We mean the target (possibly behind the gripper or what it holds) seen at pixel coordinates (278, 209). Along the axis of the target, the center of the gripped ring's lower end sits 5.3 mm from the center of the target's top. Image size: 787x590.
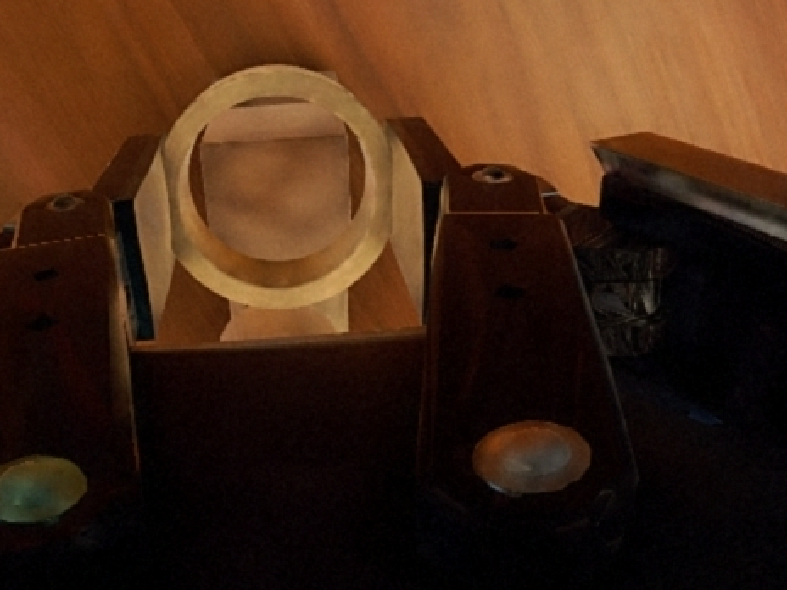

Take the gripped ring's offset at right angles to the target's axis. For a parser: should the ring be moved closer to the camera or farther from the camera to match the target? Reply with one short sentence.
It should be moved farther from the camera.
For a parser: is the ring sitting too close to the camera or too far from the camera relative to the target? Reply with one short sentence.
It is too close to the camera.
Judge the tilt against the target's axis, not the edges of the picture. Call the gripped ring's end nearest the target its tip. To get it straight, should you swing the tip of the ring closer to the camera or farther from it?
closer
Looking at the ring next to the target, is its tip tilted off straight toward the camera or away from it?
Its tip is tilted off away from the camera.
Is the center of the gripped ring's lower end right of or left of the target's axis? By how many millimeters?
0.4 mm left
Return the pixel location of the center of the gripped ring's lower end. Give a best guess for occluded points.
[277, 175]
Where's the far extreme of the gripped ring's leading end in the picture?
[274, 280]
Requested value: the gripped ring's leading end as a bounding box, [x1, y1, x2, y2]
[167, 65, 386, 279]
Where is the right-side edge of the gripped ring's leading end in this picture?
[386, 178]
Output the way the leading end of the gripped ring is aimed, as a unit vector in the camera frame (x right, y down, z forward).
[-0.07, -0.18, 0.98]
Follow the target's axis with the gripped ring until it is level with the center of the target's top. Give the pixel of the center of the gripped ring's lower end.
[277, 166]
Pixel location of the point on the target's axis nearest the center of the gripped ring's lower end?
[278, 220]
